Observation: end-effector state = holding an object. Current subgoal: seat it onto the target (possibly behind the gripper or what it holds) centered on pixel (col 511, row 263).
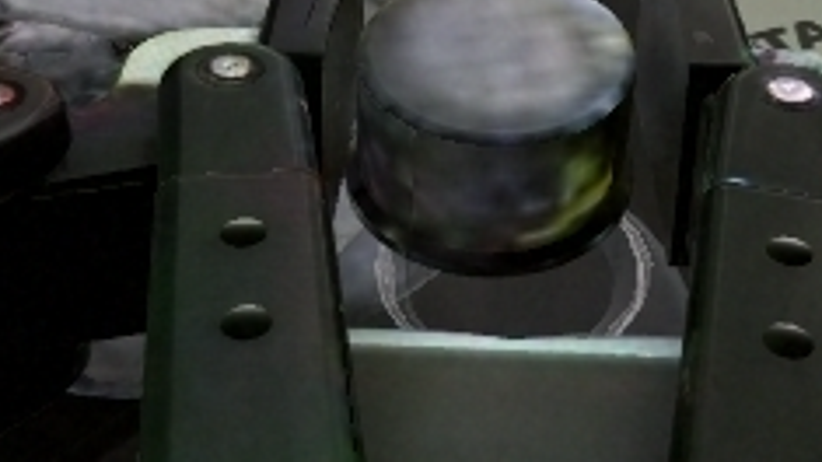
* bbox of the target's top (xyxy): [362, 162, 660, 382]
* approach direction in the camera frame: [-0.06, 0.83, 0.56]
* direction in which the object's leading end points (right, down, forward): [-0.06, 0.82, 0.56]
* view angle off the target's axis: 45 deg
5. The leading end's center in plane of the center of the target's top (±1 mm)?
no
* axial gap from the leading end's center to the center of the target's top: 19.9 mm
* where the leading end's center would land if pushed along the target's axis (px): (482, 299)
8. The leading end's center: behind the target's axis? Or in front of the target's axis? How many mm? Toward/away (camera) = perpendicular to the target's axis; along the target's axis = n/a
in front, 6.2 mm
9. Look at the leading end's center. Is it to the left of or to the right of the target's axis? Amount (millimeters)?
left, 3.3 mm
